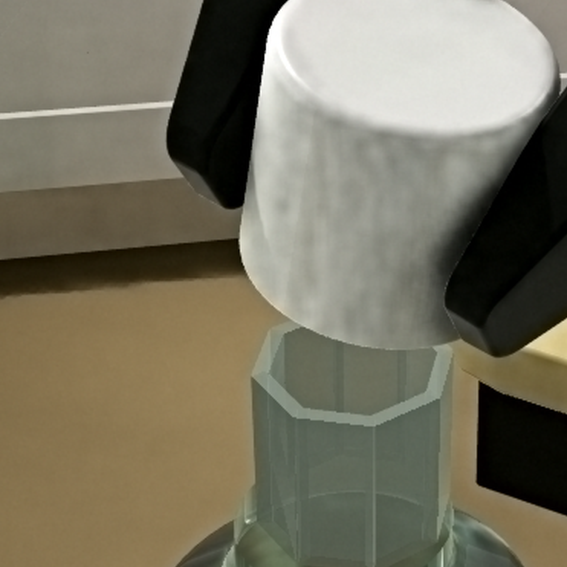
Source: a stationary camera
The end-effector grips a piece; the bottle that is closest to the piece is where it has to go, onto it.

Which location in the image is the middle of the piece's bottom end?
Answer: [381, 255]

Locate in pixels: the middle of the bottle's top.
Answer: [353, 362]

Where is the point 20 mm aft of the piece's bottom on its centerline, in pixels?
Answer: [416, 59]

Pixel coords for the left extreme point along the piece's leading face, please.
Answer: [238, 241]

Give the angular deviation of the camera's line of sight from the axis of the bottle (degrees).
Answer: 52°

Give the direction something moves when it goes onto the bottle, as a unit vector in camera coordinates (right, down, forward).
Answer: [-0.09, 0.82, 0.57]

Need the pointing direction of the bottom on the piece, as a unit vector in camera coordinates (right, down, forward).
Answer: [-0.23, 0.75, 0.62]

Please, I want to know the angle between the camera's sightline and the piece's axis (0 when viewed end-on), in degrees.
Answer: 49°

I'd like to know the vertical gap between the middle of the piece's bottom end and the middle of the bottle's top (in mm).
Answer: 16.7 mm

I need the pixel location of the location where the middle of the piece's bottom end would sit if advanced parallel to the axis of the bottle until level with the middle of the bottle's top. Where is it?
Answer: [380, 412]

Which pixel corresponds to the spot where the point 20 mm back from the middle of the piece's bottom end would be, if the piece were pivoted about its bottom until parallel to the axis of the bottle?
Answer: [381, 43]

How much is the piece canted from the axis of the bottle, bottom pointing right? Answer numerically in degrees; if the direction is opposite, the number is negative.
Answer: -7

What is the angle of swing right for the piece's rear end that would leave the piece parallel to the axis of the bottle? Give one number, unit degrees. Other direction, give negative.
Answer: -7

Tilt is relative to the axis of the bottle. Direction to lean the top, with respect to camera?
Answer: Away from the camera.

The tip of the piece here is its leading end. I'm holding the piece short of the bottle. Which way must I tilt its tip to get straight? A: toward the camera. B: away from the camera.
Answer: A

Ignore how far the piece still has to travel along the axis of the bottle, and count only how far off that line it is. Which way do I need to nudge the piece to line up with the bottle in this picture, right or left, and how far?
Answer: Left, 2.4 mm

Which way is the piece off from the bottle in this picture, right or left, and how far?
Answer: Right, 2.4 mm

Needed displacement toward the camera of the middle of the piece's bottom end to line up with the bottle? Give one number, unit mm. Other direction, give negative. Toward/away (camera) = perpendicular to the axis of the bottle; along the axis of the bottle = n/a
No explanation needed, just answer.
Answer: -7.0

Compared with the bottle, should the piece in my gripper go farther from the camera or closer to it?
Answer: It should go farther from the camera.

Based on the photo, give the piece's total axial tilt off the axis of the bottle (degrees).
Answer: 9°
